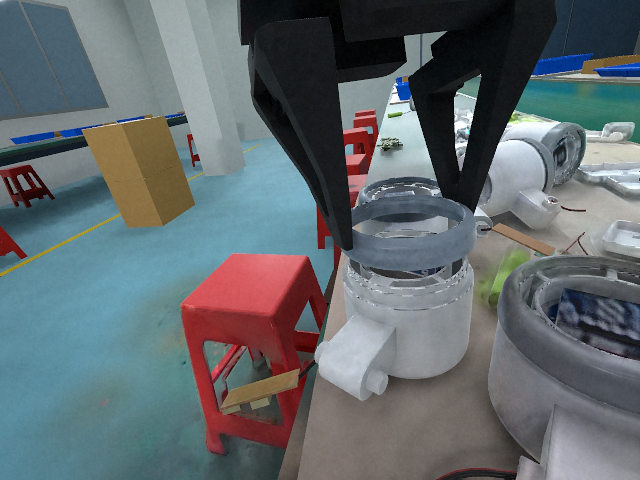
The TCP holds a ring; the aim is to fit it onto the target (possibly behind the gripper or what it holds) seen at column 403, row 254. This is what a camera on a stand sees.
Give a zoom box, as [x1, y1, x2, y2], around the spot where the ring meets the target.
[320, 140, 530, 350]
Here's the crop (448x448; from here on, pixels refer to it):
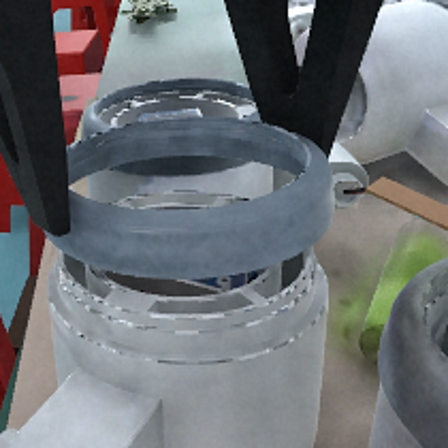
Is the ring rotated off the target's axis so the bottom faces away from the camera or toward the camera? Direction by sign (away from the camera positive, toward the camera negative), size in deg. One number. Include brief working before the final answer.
If it were straight, the ring would be seen about 63° from end-on
It's seen about 64° from end-on
Its upper end leans 64 - 63 = 1° away from the camera, so its bottom points toward the camera
=> -1
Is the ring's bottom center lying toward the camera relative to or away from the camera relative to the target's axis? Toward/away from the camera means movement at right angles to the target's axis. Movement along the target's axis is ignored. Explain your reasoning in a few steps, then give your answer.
Bottom at (178, 205), target at (178, 243)
Gap along the axis ≈ 5.3 mm
Pushed straight on, it lands at (178, 227)
Its miss has a component of 16.3 px away from the camera
Scale that way ≈ 2.32 px/mm
Offset = 16.3 / 2.32 = 7.0 mm
=> Away
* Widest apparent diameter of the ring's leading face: 292 px
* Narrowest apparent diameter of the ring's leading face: 126 px
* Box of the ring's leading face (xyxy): [41, 154, 333, 280]
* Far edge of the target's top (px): (178, 189)
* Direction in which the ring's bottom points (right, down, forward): [0.15, 0.89, 0.43]
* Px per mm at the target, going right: 4.9
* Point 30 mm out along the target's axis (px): (176, 107)
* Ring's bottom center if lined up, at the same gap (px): (178, 221)
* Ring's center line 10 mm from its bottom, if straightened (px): (177, 163)
